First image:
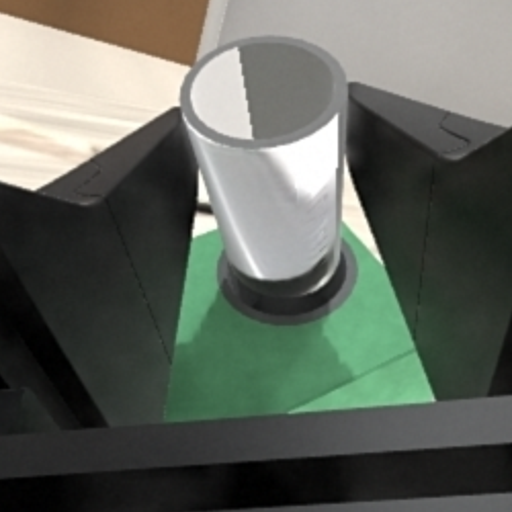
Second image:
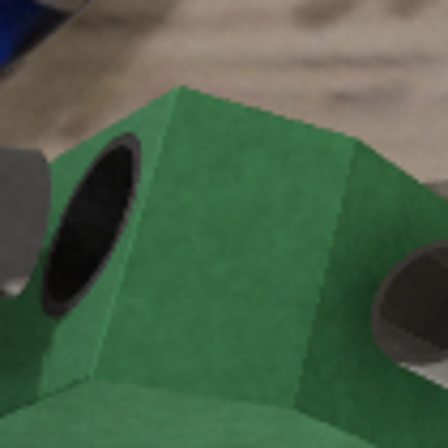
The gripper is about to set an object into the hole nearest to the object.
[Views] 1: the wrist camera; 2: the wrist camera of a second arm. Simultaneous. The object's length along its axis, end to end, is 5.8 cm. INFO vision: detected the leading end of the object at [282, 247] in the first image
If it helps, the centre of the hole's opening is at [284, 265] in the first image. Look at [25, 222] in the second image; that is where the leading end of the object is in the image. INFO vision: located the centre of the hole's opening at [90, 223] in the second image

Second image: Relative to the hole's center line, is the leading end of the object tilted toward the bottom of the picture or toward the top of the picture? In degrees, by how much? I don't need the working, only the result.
11° up
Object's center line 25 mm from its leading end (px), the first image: [274, 193]
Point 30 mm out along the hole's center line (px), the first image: [274, 191]
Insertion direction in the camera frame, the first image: [0.14, 0.73, 0.67]
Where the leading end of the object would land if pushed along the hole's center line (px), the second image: [85, 235]
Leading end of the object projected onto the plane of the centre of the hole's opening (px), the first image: [285, 272]
